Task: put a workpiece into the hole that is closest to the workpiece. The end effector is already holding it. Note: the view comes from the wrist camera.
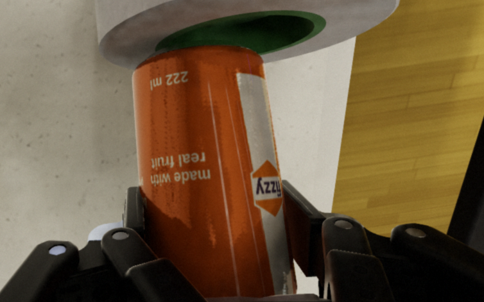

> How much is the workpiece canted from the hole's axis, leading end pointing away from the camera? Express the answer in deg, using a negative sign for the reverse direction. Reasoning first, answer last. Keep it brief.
If it were straight, the workpiece would be seen about 77° from end-on
It's seen about 71° from end-on
Its rear end leans 77 - 71 = 6° closer to the camera, so its leading end points farther from the camera
Answer: 6
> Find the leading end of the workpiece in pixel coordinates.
(195, 60)
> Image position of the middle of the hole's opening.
(236, 42)
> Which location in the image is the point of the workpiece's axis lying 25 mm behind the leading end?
(201, 114)
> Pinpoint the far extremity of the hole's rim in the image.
(234, 58)
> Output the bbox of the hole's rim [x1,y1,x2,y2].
[165, 15, 314, 60]
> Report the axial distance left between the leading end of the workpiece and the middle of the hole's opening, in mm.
5.5
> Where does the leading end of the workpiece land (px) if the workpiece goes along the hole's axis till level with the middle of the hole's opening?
(193, 48)
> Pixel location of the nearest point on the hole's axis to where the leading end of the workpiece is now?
(237, 54)
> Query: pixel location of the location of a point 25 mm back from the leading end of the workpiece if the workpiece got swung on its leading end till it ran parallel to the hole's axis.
(201, 115)
